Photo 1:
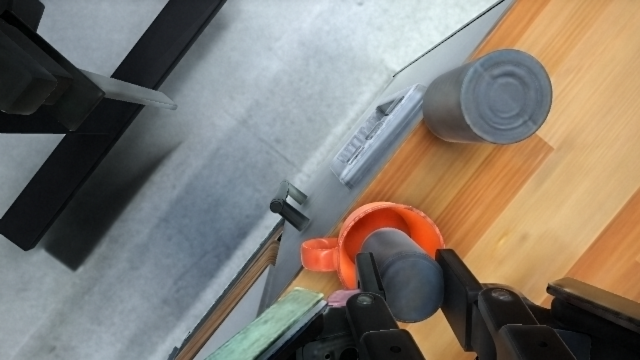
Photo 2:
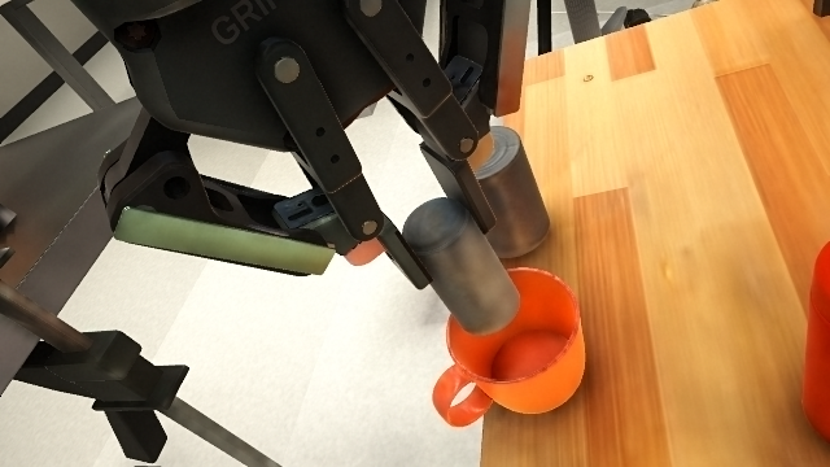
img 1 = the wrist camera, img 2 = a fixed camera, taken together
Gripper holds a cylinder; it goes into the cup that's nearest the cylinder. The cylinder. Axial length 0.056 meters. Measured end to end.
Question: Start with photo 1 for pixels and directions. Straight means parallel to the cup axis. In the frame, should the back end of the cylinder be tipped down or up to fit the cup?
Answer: down
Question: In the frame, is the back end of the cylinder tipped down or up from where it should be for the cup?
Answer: up
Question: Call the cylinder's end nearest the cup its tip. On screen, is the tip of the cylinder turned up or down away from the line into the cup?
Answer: down
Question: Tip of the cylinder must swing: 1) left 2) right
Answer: 1
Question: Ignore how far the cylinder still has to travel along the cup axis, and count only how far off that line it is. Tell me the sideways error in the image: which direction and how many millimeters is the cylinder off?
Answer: Left, 4 mm
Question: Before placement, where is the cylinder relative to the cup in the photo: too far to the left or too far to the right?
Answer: It's too far to the left.
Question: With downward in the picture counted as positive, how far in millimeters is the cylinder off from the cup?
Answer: -5 mm
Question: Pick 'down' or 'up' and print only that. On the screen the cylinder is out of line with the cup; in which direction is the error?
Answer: up
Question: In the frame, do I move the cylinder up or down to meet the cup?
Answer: down
